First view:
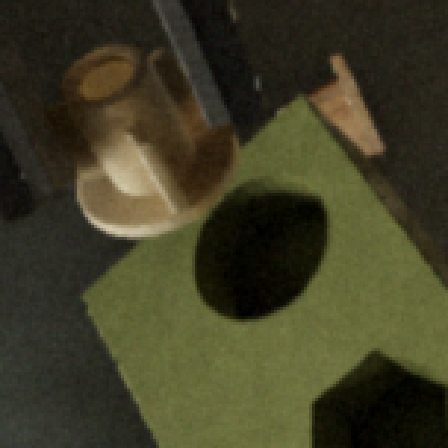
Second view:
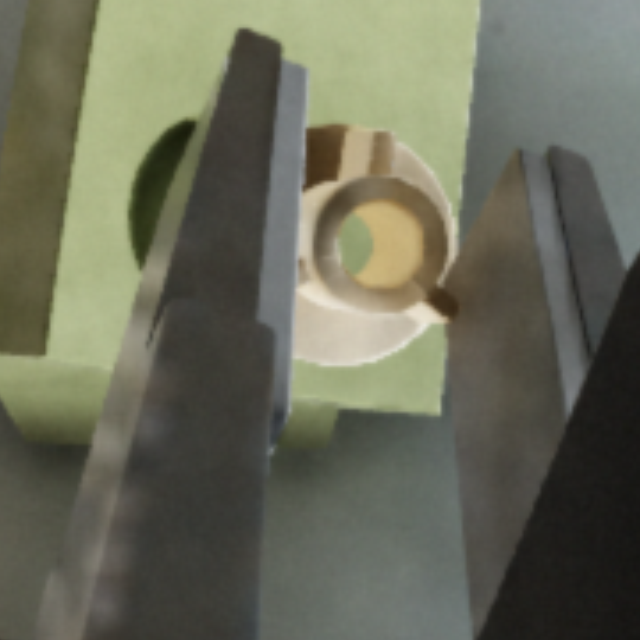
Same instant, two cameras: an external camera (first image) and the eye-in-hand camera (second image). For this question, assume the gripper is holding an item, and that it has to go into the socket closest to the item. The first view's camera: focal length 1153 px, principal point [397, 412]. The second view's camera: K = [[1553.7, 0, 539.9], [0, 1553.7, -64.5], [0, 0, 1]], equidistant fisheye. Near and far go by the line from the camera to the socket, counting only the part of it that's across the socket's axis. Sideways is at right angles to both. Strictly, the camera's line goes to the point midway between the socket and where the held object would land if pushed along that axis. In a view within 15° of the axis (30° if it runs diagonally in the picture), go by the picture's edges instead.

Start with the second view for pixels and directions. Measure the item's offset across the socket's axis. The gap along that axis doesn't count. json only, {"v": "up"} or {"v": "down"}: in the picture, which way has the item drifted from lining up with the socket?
{"v": "down"}
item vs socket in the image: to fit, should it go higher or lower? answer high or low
high
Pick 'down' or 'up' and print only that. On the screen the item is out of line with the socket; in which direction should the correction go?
up
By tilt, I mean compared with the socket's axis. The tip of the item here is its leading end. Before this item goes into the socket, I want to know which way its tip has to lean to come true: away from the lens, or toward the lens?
Toward the lens
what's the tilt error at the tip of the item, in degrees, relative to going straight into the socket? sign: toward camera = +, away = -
-19°
